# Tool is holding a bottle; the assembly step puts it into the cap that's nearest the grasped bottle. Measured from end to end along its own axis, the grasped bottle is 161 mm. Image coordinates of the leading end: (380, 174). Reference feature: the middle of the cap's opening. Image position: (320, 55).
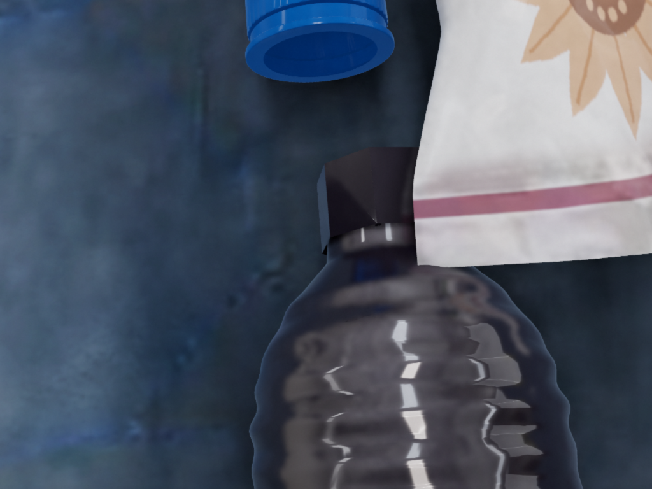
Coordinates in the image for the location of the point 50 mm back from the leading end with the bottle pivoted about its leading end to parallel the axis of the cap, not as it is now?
(408, 428)
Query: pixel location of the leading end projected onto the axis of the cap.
(333, 188)
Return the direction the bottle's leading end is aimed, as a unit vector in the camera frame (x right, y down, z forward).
[-0.07, -0.95, 0.30]
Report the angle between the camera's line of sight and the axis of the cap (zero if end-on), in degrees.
68°
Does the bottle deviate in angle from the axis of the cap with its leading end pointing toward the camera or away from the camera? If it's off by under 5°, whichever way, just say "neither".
away
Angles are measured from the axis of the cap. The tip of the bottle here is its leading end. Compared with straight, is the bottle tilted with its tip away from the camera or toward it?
It's tilted with its tip away from the camera.
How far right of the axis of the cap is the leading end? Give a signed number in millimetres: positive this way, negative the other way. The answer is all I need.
10
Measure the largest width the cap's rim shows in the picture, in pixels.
114 px
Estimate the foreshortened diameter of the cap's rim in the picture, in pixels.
44 px
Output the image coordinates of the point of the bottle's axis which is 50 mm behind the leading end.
(407, 432)
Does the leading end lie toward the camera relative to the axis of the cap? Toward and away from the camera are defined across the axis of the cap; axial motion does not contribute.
yes
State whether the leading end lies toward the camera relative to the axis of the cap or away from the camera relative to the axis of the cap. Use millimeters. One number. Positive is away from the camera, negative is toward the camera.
-9
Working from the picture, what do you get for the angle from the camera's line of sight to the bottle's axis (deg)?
67°
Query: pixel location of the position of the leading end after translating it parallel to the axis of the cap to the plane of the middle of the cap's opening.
(365, 33)
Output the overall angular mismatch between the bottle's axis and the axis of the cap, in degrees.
11°
